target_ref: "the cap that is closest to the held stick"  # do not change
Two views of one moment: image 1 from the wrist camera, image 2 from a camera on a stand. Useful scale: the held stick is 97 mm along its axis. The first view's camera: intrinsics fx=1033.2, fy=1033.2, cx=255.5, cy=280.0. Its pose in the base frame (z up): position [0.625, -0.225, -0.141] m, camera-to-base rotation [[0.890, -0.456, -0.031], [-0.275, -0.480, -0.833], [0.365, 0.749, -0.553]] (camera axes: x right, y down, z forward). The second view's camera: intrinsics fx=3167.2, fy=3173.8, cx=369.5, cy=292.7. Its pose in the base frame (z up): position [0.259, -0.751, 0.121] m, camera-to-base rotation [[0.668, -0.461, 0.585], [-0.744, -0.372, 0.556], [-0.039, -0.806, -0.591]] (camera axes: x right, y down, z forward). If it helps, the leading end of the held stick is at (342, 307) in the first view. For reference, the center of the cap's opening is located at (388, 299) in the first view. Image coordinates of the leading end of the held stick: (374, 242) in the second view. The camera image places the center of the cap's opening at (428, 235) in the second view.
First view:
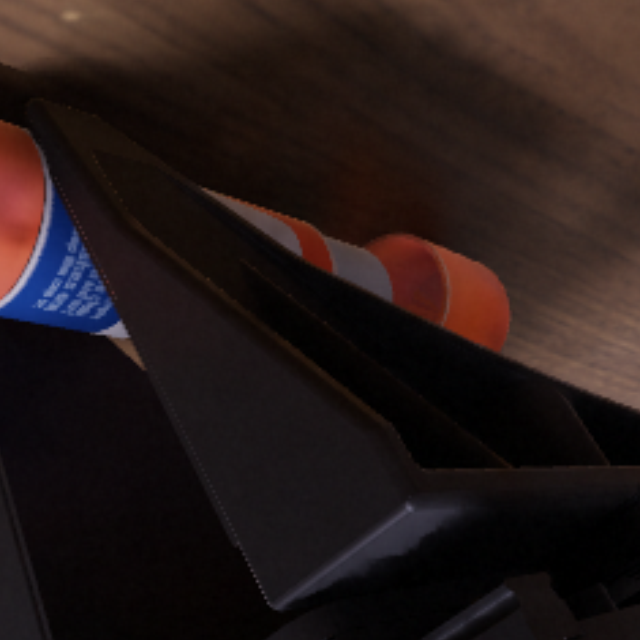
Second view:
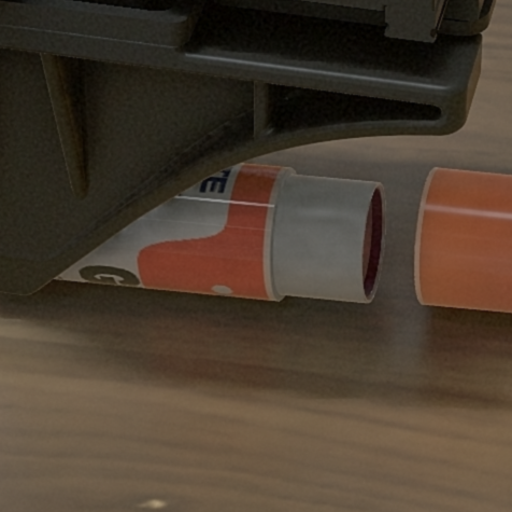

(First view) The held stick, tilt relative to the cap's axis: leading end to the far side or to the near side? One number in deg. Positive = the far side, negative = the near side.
0
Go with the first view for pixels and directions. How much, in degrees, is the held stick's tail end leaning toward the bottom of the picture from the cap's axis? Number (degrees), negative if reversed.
1
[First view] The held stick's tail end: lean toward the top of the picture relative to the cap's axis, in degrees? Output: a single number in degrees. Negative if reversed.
-1
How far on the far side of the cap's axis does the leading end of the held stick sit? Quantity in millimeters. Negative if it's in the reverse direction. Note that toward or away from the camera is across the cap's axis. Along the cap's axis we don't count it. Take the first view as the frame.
2
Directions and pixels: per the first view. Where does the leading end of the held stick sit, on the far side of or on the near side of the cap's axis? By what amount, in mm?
2 mm to the far side
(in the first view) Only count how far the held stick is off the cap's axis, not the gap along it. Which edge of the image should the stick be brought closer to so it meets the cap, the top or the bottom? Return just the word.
top
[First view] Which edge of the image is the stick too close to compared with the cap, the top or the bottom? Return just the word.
bottom
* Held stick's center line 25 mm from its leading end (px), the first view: (254, 285)
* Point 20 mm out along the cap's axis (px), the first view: (325, 279)
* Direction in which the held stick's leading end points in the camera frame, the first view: [0.68, 0.18, 0.71]
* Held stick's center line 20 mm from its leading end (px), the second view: (276, 233)
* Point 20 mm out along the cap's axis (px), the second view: (330, 226)
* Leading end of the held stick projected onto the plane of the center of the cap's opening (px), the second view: (423, 247)
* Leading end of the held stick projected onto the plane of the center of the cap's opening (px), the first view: (373, 316)
